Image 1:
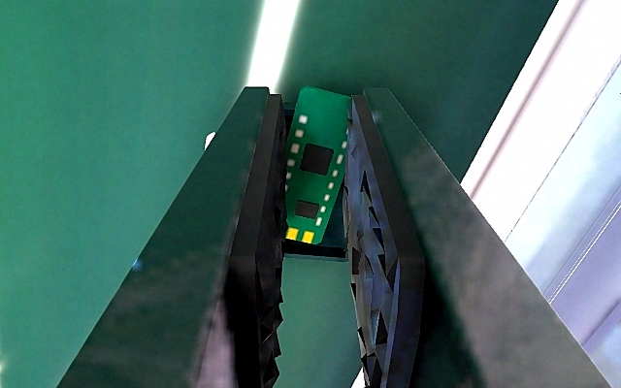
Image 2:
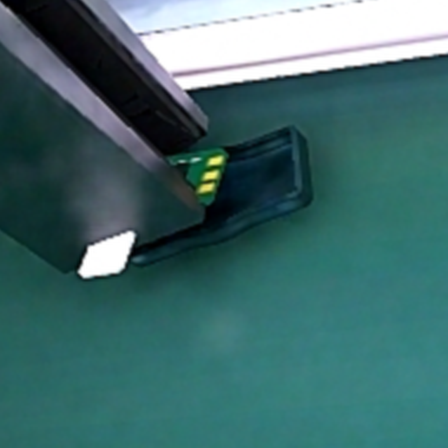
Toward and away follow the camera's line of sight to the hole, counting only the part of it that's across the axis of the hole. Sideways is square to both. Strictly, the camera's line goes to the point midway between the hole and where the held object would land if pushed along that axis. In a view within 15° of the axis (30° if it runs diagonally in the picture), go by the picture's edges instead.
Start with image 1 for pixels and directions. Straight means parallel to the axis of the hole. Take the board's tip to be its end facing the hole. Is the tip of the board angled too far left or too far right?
Too far left
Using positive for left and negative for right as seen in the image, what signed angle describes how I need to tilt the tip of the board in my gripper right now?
-7.4°
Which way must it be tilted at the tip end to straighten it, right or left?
right
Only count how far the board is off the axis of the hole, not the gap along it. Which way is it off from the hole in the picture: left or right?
Left
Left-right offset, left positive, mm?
2 mm
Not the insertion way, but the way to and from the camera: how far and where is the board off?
8 mm too close to the camera
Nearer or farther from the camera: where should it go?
farther
